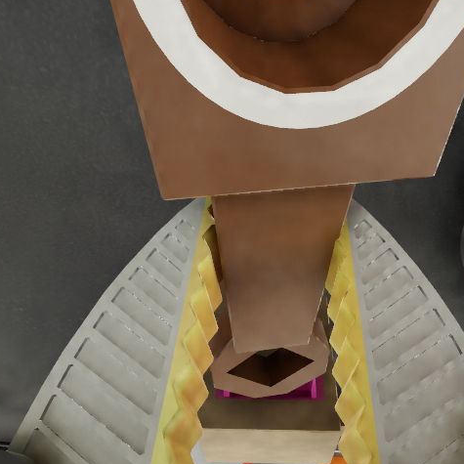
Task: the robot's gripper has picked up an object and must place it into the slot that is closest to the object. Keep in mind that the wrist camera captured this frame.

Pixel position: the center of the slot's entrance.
(270, 382)
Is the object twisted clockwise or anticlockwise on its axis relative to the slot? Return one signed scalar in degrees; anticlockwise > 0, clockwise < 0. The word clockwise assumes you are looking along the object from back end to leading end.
10
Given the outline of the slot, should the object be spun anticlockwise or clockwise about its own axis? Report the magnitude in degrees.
10° clockwise
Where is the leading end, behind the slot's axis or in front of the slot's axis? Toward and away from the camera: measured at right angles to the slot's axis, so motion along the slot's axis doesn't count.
In front
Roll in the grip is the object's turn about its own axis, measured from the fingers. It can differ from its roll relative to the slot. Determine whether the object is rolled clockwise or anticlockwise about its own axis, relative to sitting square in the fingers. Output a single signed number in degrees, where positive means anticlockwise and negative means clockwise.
10
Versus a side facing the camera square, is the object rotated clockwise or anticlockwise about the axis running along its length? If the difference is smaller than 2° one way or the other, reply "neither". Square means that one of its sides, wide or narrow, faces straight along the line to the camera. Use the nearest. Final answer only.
Anticlockwise
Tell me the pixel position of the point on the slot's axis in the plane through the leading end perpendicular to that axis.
(269, 357)
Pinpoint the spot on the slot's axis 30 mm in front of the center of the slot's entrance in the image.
(269, 336)
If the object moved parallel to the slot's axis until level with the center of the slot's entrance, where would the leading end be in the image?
(268, 405)
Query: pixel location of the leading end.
(268, 381)
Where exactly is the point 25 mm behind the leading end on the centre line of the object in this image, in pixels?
(268, 336)
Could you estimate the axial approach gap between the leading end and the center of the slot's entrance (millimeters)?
18
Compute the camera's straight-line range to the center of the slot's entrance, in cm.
14.1 cm
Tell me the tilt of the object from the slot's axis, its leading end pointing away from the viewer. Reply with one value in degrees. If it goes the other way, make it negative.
0
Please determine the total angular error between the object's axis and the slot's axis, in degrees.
0
